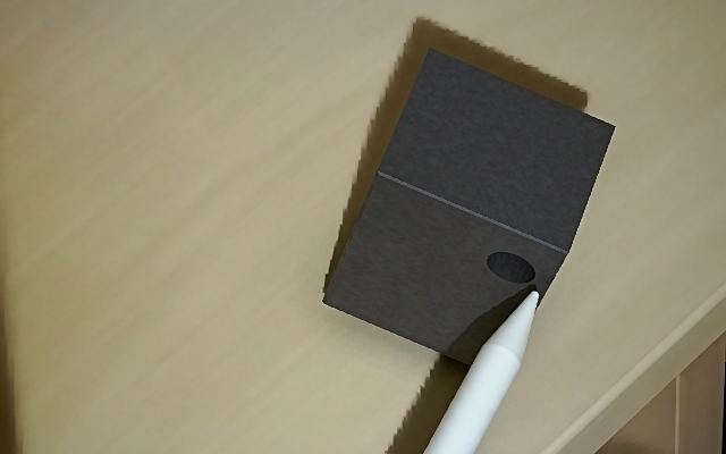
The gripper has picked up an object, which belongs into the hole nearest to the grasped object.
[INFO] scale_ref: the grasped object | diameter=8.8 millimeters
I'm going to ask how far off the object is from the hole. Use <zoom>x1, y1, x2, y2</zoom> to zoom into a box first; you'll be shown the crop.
<zoom>420, 180, 630, 390</zoom>
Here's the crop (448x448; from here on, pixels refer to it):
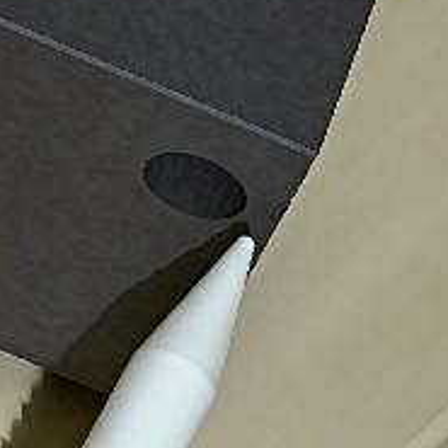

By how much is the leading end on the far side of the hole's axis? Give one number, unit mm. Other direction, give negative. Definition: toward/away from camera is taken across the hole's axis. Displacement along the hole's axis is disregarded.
-3.2

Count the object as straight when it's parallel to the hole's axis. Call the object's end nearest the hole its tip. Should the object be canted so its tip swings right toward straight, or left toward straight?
Left

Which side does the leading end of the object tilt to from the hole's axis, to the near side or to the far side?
Near side

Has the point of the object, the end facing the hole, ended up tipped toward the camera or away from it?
Toward the camera
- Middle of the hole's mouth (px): [194, 186]
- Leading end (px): [248, 239]
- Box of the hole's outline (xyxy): [142, 152, 246, 219]
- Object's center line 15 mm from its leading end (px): [181, 361]
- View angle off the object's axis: 62 degrees
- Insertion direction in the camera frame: [0.33, -0.78, 0.53]
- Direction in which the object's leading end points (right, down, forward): [0.45, -0.76, 0.47]
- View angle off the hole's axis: 58 degrees
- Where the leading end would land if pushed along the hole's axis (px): [265, 193]
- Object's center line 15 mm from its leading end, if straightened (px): [201, 364]
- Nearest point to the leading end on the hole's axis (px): [177, 231]
